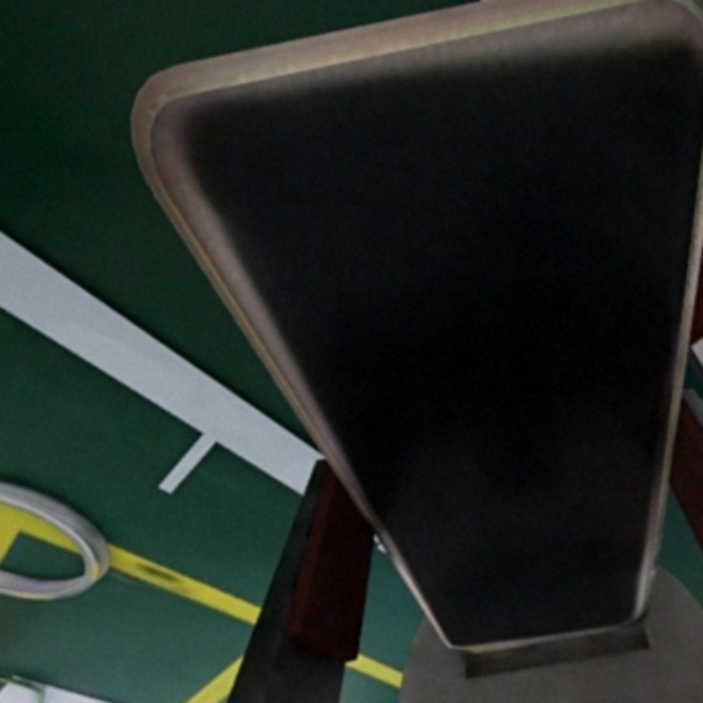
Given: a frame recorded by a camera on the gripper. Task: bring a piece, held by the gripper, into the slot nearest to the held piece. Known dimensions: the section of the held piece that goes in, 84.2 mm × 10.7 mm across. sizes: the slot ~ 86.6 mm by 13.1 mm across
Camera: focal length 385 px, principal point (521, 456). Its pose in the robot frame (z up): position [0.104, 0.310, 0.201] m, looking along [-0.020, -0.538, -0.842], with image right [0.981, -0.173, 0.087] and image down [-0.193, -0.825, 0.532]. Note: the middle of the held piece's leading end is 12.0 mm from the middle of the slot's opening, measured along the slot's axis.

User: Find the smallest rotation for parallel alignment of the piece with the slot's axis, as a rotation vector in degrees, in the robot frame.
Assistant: [-8, 0, 1]
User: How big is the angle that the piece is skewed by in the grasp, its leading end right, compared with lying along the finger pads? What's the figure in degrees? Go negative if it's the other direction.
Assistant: 0
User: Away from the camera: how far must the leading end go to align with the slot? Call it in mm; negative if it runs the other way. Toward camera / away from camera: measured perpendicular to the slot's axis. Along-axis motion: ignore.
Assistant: -1.6
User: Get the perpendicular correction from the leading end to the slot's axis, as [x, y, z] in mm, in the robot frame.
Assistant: [0.4, 0.0, 1.5]
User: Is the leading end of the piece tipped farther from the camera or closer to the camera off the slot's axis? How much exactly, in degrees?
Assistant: 8 deg farther
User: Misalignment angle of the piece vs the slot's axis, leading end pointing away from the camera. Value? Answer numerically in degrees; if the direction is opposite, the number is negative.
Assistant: 8
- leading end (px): (549, 630)
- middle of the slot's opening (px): (554, 649)
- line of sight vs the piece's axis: 25 deg
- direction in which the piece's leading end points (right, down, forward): [0.15, 0.75, 0.65]
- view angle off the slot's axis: 30 deg
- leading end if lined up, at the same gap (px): (550, 633)
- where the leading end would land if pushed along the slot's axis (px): (552, 646)
